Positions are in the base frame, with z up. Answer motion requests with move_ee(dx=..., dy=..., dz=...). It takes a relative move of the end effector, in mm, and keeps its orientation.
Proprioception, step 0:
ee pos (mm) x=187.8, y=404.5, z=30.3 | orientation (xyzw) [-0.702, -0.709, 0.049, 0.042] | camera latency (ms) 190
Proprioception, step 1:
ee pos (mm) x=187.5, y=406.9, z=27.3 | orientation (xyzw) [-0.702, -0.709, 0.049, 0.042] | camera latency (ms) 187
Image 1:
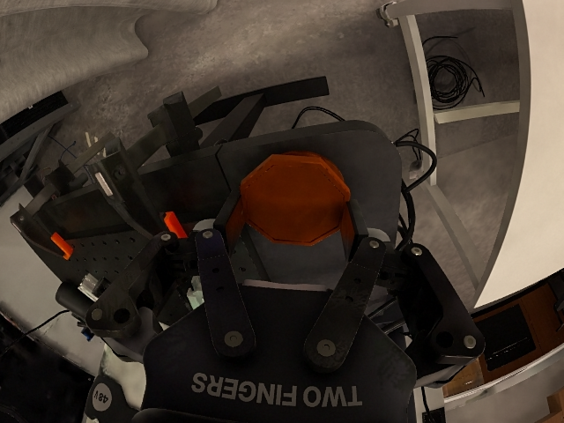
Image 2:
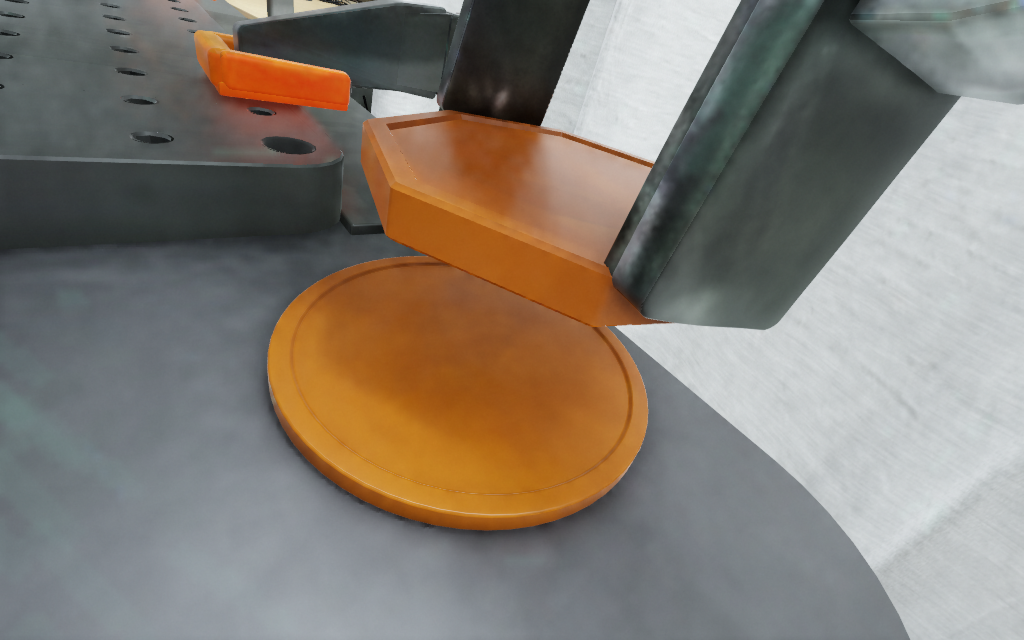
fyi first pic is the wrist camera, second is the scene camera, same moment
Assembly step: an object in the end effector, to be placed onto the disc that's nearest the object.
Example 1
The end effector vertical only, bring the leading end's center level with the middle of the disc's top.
move_ee(dx=0.0, dy=0.0, dz=-25.2)
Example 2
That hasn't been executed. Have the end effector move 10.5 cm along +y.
move_ee(dx=0.0, dy=105.0, dz=0.0)
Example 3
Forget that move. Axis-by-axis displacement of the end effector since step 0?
x=-0.3, y=2.4, z=-3.0
